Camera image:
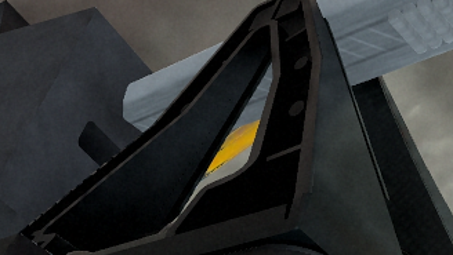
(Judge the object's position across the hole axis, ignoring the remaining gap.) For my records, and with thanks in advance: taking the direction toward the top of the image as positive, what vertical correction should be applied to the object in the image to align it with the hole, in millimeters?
-7.5 mm

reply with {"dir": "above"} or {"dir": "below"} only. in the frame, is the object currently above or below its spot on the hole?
{"dir": "above"}

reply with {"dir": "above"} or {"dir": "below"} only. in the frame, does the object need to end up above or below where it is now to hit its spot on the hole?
{"dir": "below"}

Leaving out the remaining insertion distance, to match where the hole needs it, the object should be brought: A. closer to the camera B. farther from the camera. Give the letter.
A

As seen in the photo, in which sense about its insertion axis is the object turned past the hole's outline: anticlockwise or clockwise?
anticlockwise

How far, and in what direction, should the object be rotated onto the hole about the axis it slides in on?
5 degrees clockwise

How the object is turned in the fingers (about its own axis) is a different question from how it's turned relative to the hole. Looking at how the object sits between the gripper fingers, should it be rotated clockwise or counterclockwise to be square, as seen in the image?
Clockwise

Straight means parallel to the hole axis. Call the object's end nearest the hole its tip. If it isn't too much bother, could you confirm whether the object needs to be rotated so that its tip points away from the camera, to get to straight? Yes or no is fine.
No

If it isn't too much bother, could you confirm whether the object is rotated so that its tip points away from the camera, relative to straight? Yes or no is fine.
Yes

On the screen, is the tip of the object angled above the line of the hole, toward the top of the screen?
No

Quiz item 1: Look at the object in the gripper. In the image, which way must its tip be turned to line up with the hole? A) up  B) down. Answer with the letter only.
A

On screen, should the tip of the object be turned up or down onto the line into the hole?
up
